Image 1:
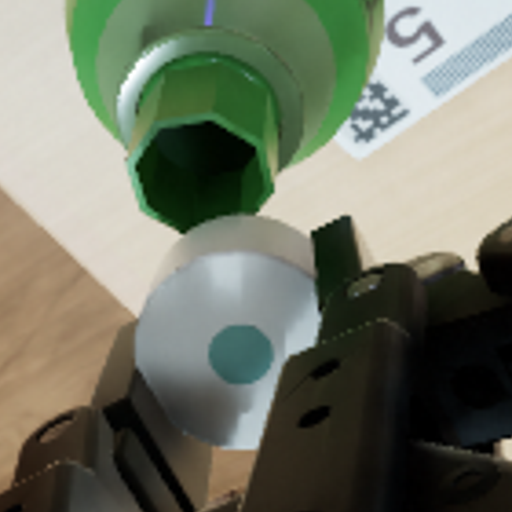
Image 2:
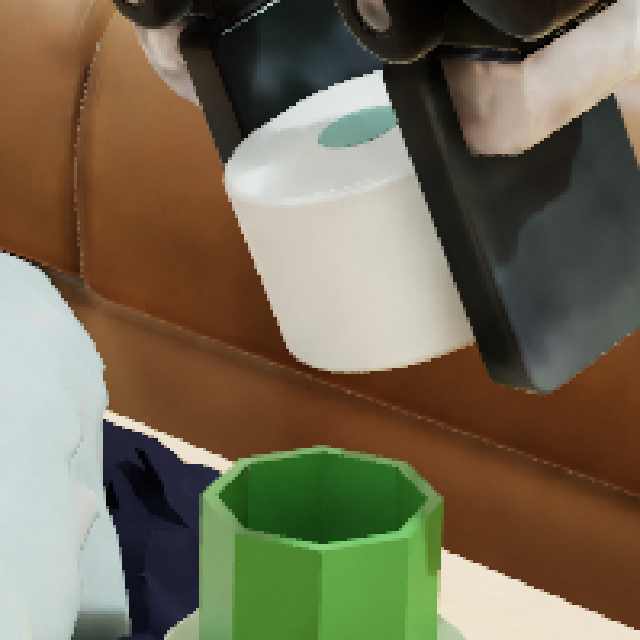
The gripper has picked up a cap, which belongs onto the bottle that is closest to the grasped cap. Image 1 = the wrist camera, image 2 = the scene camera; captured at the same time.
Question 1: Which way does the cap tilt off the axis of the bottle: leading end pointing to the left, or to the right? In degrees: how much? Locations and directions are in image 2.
20° right
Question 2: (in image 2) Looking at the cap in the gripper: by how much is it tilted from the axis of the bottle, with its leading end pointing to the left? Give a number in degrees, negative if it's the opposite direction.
-20
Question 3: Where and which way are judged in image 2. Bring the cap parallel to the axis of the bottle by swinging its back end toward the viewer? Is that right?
no
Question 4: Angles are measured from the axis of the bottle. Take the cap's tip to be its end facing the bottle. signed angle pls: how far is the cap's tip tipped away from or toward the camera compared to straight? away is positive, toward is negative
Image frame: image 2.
+4°
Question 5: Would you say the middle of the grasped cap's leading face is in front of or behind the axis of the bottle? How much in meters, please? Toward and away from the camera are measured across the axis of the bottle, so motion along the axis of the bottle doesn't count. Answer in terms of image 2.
0.0105 m behind
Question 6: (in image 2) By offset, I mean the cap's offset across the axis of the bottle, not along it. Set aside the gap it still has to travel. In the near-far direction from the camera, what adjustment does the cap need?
Move it nearer the camera.
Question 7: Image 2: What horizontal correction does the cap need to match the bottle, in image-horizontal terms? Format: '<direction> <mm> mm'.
left 9.8 mm
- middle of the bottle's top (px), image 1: (200, 177)
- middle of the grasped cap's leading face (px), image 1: (245, 305)
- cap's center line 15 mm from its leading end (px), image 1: (242, 340)
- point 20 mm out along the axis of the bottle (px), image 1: (189, 251)
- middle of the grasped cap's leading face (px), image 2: (423, 299)
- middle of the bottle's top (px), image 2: (322, 496)
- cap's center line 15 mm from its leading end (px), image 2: (377, 174)
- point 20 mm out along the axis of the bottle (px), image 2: (327, 318)
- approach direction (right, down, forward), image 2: [-0.04, 0.94, 0.34]
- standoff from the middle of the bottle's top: 0.0180 m
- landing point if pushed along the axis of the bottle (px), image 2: (417, 456)
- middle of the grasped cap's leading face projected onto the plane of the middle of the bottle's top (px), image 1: (251, 237)
